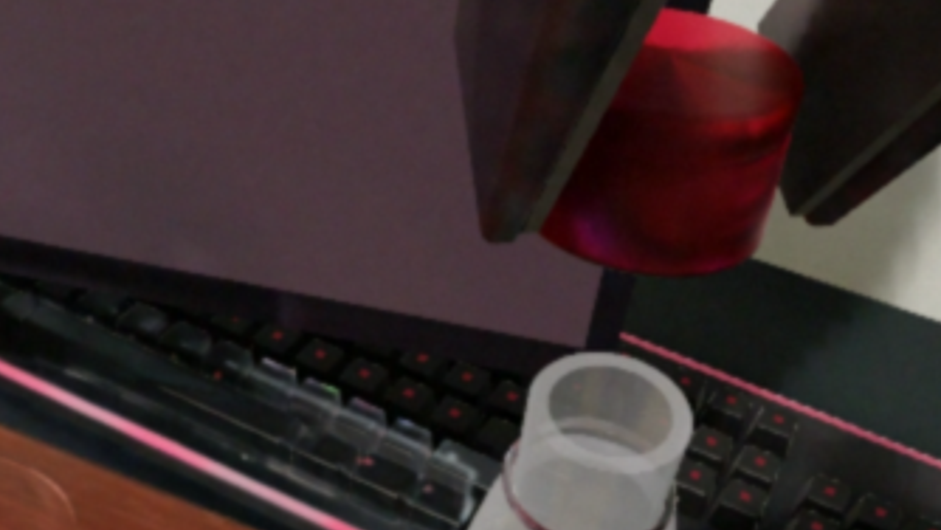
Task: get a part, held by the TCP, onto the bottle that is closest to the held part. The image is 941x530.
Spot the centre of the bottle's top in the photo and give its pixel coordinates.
[610, 409]
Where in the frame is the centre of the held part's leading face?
[642, 206]
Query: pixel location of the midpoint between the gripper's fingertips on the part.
[650, 127]
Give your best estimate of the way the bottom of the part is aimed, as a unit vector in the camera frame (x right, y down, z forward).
[-0.07, 0.67, 0.74]
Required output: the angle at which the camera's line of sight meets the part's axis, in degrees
61°
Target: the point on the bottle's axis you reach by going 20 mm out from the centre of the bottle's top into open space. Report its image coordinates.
[640, 305]
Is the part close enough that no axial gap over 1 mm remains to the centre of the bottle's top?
no
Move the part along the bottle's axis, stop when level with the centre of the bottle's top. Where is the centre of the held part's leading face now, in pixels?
[590, 407]
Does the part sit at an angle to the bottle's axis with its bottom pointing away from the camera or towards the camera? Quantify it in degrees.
towards, 4°
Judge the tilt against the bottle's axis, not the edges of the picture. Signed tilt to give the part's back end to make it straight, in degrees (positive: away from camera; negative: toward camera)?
-4°
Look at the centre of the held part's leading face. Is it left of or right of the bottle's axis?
left
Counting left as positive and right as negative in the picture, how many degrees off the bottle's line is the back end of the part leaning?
3°
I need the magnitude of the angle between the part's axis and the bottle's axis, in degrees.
5°
